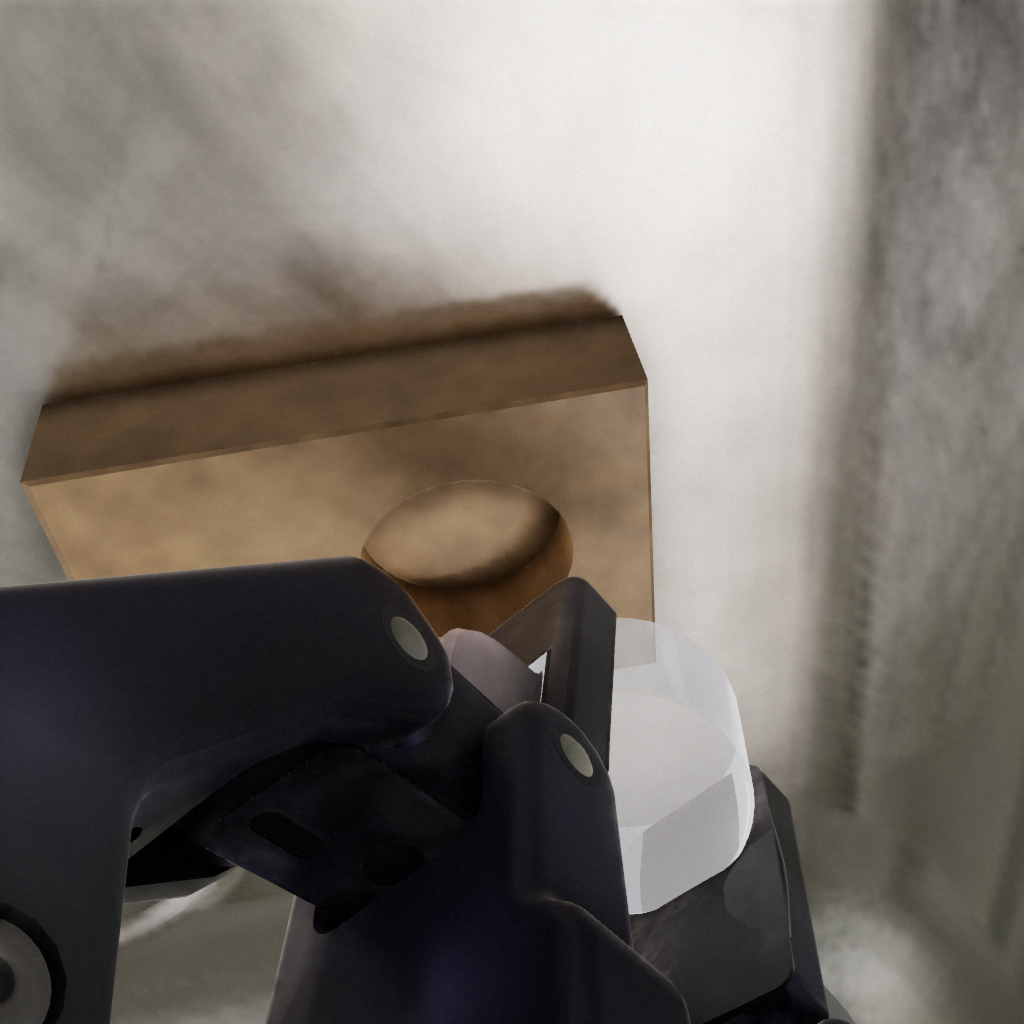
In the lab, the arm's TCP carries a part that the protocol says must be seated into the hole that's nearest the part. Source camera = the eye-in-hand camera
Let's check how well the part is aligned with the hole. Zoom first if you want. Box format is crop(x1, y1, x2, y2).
crop(270, 330, 890, 950)
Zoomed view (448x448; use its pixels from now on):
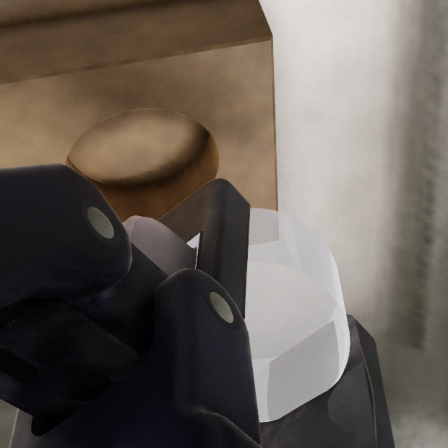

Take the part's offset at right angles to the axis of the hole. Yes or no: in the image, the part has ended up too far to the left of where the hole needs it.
No

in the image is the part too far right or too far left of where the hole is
too far right

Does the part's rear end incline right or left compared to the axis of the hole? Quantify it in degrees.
left, 9 deg

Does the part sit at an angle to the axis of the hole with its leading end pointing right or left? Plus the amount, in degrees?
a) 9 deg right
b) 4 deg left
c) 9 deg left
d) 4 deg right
a

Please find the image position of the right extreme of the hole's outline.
[218, 152]

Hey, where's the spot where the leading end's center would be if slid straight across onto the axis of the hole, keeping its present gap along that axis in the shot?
[162, 297]

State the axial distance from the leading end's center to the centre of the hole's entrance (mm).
32.4 mm

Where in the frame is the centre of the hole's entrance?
[142, 168]

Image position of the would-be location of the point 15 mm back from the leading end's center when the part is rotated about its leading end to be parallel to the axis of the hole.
[271, 360]

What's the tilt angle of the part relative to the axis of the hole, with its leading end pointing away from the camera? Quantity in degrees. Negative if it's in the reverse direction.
23

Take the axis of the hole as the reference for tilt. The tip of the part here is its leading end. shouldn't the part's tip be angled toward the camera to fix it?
yes

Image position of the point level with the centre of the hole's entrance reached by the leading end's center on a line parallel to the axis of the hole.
[219, 160]

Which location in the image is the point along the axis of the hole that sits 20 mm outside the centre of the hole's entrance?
[154, 243]

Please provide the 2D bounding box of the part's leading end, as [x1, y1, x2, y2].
[166, 207, 339, 359]
